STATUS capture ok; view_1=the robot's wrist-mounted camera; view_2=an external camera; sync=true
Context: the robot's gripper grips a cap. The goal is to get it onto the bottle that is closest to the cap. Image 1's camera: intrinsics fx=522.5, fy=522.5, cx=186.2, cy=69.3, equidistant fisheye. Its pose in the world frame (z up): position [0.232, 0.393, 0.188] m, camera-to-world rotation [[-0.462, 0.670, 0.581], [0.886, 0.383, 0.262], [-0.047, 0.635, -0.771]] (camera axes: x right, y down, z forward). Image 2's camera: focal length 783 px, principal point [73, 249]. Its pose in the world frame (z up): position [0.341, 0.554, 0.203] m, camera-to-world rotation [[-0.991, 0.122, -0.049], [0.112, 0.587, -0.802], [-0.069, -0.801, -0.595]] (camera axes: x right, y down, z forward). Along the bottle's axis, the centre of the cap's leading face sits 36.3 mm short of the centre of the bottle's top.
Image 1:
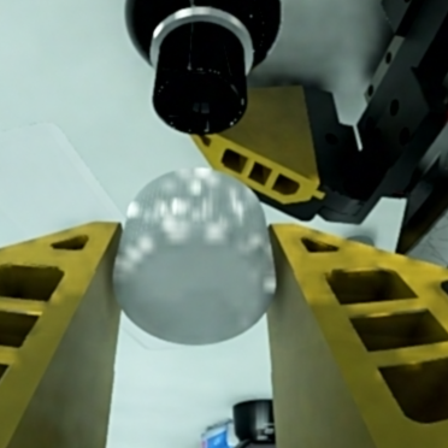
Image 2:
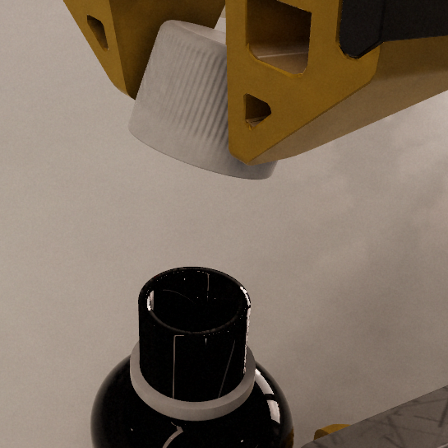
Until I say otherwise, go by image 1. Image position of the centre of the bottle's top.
[199, 102]

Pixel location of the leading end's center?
[196, 229]

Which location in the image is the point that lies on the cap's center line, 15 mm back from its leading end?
[194, 276]

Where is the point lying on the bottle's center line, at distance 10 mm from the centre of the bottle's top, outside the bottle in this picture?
[198, 132]

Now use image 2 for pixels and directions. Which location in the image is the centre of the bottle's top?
[193, 300]

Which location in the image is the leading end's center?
[199, 148]

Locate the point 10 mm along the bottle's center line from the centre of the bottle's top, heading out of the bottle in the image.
[195, 262]

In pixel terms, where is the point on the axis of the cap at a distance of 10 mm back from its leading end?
[218, 95]

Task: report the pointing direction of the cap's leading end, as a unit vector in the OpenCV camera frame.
[-0.28, 0.88, 0.38]

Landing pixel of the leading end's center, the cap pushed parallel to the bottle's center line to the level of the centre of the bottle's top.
[194, 302]

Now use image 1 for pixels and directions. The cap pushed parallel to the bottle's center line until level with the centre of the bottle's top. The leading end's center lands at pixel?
[201, 103]

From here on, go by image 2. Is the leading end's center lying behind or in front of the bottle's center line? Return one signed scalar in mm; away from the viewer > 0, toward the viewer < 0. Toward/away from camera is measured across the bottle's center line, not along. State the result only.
-0.4

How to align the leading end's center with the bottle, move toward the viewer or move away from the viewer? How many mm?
Away, 0.4 mm

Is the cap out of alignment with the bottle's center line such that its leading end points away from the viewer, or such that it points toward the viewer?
Toward

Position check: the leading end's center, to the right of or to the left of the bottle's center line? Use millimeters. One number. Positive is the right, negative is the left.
0.2

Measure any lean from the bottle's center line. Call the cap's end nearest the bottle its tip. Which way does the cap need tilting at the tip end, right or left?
Right

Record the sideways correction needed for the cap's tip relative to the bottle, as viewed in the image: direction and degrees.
Right, 18°
